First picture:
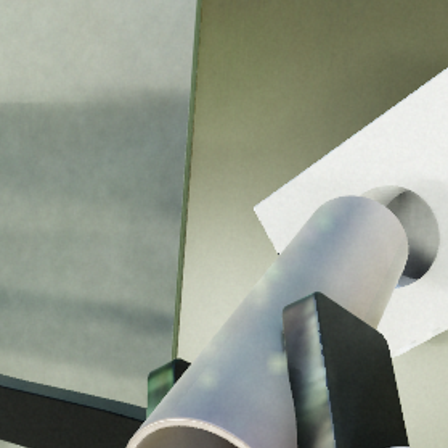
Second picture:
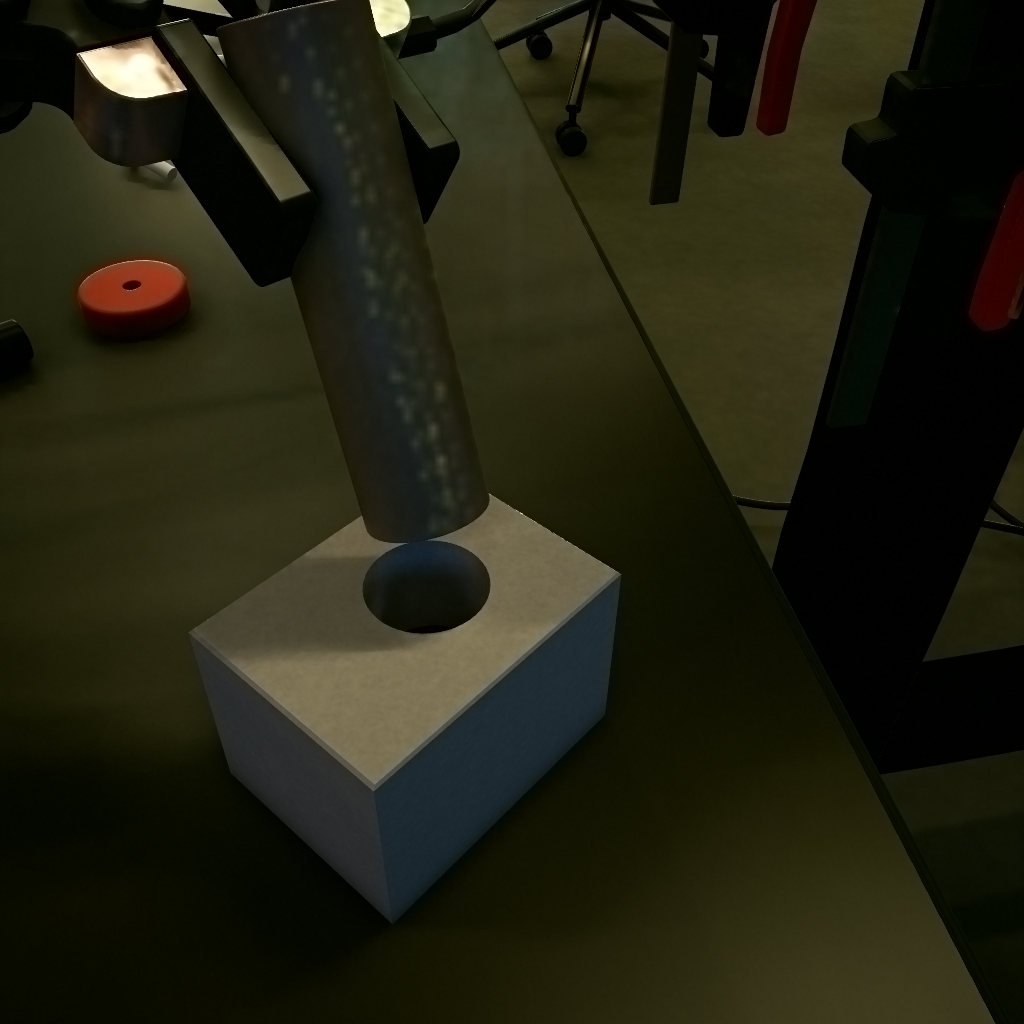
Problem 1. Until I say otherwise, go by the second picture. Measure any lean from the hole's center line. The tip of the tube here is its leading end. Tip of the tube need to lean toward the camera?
No
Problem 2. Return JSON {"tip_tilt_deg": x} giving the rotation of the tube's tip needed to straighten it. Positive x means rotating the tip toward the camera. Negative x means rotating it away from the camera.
{"tip_tilt_deg": -19}
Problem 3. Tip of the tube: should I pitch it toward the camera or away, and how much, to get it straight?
Away, 19°
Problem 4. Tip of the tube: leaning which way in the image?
Right
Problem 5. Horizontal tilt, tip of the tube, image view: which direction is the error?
Right
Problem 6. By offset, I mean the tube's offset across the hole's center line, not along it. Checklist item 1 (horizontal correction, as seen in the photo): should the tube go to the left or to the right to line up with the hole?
Left
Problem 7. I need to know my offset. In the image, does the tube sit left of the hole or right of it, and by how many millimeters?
Right of it, 1.2 mm
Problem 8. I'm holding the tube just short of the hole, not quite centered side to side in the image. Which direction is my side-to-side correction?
Leftward.
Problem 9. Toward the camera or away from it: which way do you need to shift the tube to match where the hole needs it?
Toward
